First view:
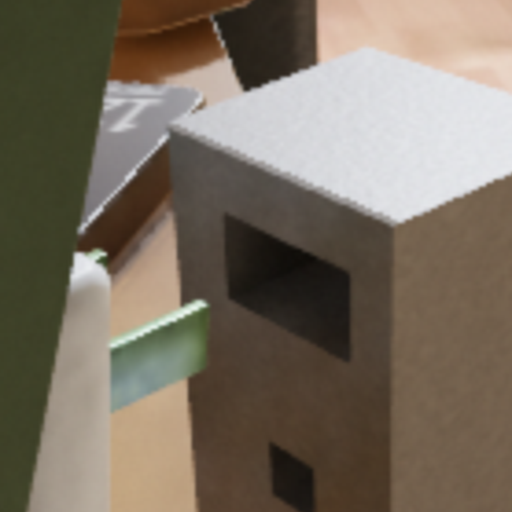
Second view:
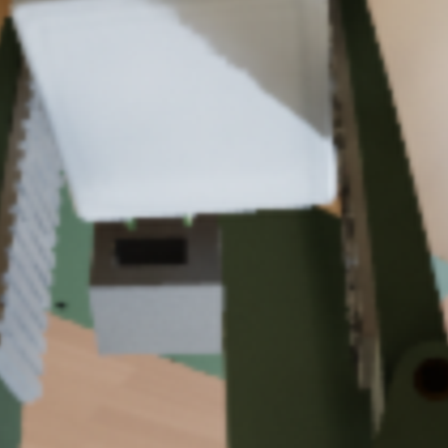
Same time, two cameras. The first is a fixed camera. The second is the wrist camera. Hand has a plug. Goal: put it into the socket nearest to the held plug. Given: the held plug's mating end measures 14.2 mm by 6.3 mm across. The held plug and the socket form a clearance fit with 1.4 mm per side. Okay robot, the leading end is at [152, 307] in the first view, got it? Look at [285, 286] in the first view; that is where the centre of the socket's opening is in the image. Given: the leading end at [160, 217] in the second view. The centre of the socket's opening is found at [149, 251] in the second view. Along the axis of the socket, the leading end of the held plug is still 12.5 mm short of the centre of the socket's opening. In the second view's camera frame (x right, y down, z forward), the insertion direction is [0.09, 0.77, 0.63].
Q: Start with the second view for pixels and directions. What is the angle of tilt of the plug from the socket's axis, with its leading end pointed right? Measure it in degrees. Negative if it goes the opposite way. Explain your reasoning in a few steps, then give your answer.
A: Leading end at [160, 217]
50 mm back along its center line: [117, 40]
If it were straight, that would be at [147, 26]
The difference has a component of 30.2 px left
At about 5.32 px/mm, that's 30.2 / 5.32 = 5.7 mm
Its back end leans asin(5.7 / 50) = 7° that way, so its leading end points right
=> +7
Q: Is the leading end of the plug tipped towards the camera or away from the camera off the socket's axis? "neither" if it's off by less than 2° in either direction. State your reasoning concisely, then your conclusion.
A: Leading end at [160, 217]
50 mm back along its center line: [117, 40]
If it were straight, that would be at [147, 26]
The difference has a component of 9.9 px towards the camera
At about 2.81 px/mm, that's 9.9 / 2.81 = 3.5 mm
Its back end leans asin(3.5 / 50) = 4° that way, so its leading end points away from the camera
=> Away
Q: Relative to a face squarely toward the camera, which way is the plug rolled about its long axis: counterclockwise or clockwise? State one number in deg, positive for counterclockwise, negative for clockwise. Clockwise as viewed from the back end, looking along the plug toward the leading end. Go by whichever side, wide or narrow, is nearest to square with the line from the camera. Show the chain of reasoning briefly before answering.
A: Across its leading end, its midline runs from [129, 219] to [191, 215]
Square to the camera, that would run from [129, 225] to [191, 210]
So it's rolled about 13° clockwise
=> -13
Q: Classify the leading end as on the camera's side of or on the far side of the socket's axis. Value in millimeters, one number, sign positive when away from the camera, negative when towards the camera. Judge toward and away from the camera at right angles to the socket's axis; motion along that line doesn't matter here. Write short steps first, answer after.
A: The second view: leading end at [160, 217], socket at [149, 251]
The first view: leading end at [152, 307], socket at [285, 286]
Let g be the gap along the axis, d the offset away from the second view's camera, and s the offset to the right in the second view
s ≈ 2.9 mm
In the second view it looks 7.4 mm out along the axis: 0.7 g + 0.72 d - 0.01 s = 7.4
In the first view it looks -3.1 mm across the axis (down is positive): 0.85 d - 0.53 s = -3.1
Solving: g = 12.5 mm, d = -1.8 mm
=> -1.8
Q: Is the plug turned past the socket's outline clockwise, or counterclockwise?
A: clockwise
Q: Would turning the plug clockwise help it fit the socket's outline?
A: No.
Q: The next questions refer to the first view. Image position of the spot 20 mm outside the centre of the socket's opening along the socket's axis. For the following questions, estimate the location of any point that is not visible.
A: [104, 368]
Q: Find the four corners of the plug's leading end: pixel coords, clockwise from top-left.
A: [98, 248], [211, 304], [208, 369], [98, 309]
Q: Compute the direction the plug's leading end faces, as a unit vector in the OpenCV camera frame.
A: [0.77, -0.37, 0.52]
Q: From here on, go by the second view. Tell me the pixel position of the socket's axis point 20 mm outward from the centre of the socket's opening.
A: [144, 188]
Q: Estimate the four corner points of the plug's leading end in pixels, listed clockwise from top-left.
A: [130, 209], [192, 205], [191, 226], [128, 230]
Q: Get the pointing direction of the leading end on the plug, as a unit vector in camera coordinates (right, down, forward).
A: [0.20, 0.71, 0.67]
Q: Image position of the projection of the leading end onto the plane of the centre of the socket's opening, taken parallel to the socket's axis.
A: [162, 256]
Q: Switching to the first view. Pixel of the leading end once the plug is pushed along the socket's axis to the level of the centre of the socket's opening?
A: [262, 258]
